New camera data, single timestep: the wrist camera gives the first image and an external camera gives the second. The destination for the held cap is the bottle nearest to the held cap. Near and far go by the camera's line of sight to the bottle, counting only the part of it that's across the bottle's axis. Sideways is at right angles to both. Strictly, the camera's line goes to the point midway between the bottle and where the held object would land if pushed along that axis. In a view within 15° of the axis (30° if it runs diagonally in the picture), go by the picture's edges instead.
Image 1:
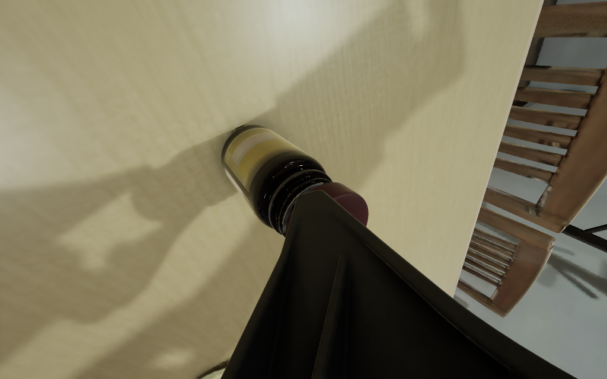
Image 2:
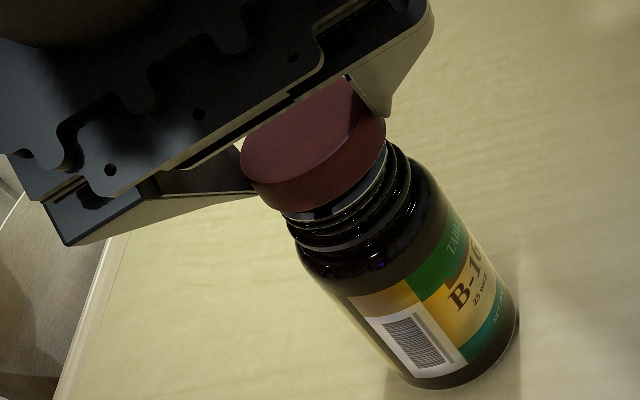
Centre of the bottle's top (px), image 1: (315,216)
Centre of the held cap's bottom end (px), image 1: (321,220)
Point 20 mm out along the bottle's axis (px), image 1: (341,240)
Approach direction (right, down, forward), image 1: [-0.52, -0.45, 0.73]
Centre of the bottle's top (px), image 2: (327,167)
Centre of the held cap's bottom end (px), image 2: (321,156)
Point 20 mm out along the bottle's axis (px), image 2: (291,120)
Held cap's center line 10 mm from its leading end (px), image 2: (303,131)
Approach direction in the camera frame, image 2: [0.48, 0.61, 0.63]
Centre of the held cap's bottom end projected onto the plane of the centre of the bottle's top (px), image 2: (328,165)
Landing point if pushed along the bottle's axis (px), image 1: (316,215)
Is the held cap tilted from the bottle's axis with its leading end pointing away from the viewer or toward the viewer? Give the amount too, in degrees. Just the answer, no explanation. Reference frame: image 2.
Toward, 3.0°
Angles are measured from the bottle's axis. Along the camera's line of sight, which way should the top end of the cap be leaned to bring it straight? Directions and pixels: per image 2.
Toward the camera
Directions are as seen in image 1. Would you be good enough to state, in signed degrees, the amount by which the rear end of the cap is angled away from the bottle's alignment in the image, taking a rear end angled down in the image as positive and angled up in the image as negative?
-3.0°
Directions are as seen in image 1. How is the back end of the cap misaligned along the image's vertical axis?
Tilted up
